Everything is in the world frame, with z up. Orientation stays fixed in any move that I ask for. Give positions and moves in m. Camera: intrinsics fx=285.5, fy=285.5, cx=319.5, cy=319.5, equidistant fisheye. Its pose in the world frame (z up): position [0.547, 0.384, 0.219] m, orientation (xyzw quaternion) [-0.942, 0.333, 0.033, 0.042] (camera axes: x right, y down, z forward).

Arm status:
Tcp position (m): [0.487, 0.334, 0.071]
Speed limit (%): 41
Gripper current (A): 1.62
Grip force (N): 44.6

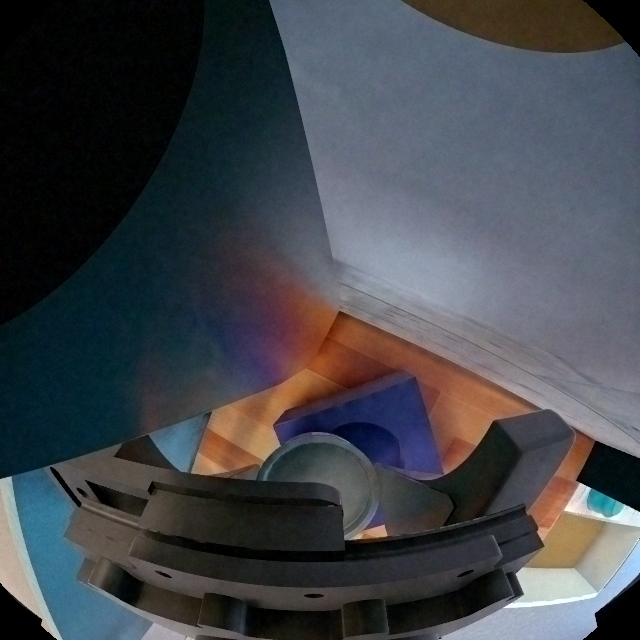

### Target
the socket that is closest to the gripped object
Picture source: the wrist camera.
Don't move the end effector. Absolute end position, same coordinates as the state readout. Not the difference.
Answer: [0.487, 0.334, 0.071]
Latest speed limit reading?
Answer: 41%
